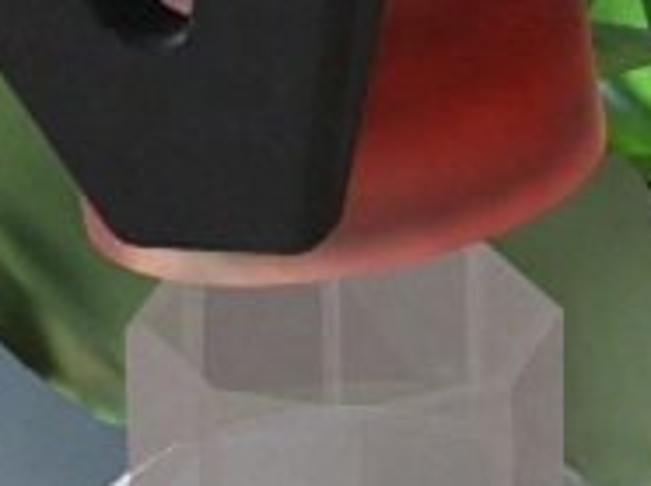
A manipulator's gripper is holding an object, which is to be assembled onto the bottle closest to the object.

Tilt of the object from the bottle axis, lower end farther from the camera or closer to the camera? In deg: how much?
closer, 4°
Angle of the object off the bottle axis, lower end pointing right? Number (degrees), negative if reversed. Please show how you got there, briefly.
Lower end at (345, 176)
10 mm back along its center line: (318, 28)
If it were straight, that would be at (344, 30)
The difference has a component of 26.0 px left
At about 16.29 px/mm, that's 26.0 / 16.29 = 1.6 mm
Its top leans asin(1.6 / 10) = 9° that way, so its lower end points right
=> 9
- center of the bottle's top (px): (345, 318)
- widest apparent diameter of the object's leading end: 524 px
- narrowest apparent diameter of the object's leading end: 193 px
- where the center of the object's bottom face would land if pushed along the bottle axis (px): (347, 320)
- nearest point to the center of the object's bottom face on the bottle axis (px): (343, 174)
